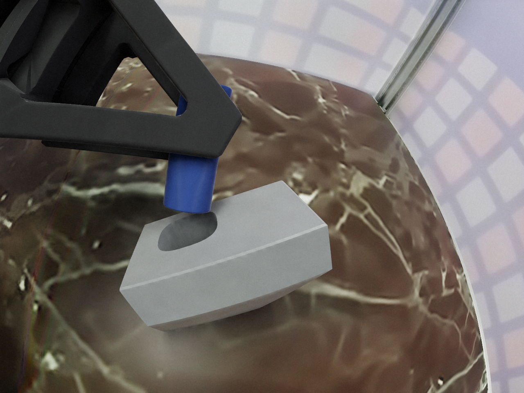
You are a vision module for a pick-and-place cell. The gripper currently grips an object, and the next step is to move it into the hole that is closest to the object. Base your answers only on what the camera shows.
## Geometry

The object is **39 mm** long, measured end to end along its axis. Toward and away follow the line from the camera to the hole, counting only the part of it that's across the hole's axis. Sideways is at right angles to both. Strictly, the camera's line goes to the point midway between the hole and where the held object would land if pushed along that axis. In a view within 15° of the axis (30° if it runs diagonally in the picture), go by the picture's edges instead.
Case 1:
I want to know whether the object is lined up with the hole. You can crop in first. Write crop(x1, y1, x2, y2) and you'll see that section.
crop(130, 150, 280, 300)
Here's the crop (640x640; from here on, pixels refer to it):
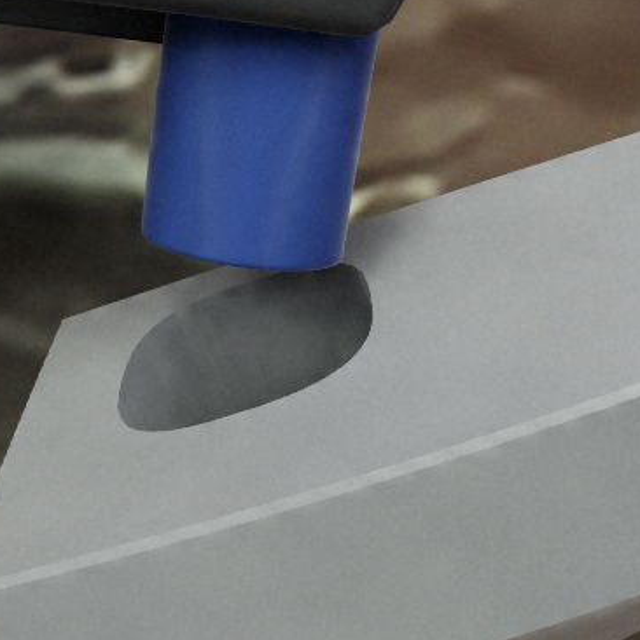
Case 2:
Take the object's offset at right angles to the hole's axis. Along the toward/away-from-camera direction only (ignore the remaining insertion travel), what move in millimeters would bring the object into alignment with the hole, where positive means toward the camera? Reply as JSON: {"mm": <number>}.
{"mm": 1}
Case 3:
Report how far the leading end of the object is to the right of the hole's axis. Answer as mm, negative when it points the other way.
3
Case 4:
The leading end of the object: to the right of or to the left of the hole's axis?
right
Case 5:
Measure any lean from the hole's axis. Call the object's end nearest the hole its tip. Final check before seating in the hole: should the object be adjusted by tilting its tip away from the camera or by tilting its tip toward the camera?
It should be adjusted by tilting its tip 6° away from the camera.
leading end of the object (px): [241, 244]
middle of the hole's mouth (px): [243, 340]
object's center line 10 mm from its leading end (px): [259, 116]
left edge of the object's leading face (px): [139, 233]
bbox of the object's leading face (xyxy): [140, 220, 342, 272]
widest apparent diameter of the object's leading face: 203 px
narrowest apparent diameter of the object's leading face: 44 px
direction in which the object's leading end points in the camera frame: [-0.18, 0.98, 0.12]
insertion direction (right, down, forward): [0.24, 0.88, 0.40]
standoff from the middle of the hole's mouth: 7 mm
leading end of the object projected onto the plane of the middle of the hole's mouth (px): [274, 322]
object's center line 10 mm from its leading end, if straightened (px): [195, 126]
